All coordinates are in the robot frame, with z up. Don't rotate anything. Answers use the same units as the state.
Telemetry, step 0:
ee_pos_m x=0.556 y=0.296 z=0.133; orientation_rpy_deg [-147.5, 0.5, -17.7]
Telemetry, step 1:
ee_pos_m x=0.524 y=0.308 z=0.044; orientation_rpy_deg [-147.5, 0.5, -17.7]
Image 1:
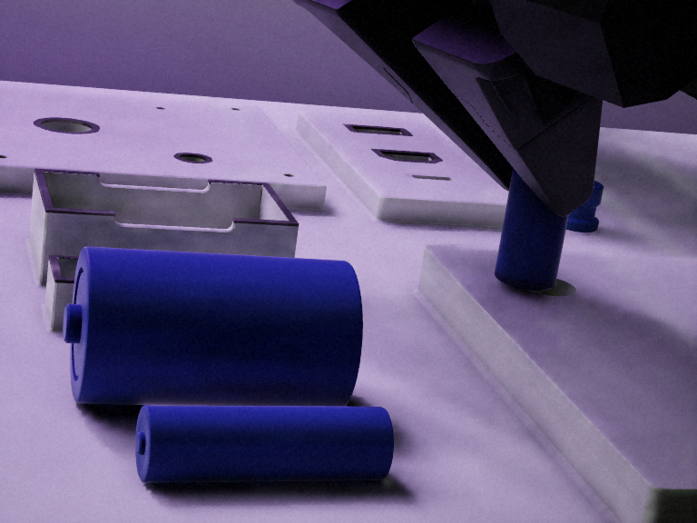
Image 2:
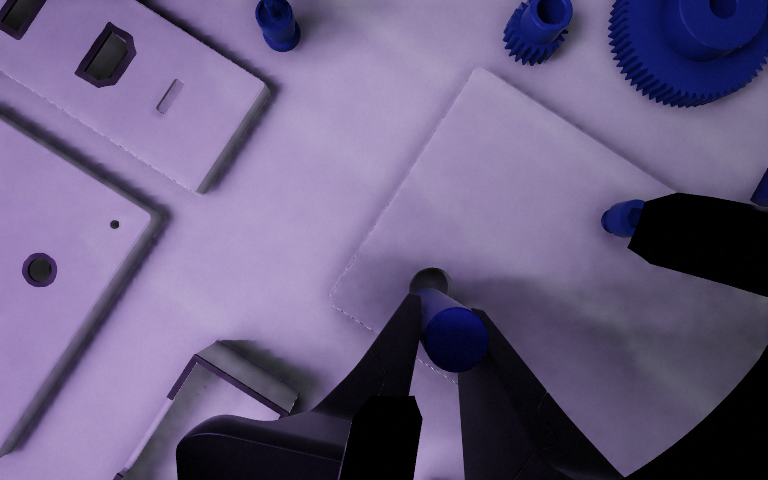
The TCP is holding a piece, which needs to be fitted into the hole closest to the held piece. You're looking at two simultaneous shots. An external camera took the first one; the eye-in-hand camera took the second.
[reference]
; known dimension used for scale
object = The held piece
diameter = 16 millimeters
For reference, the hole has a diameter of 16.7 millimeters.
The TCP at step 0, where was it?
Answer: x=0.556 y=0.296 z=0.133
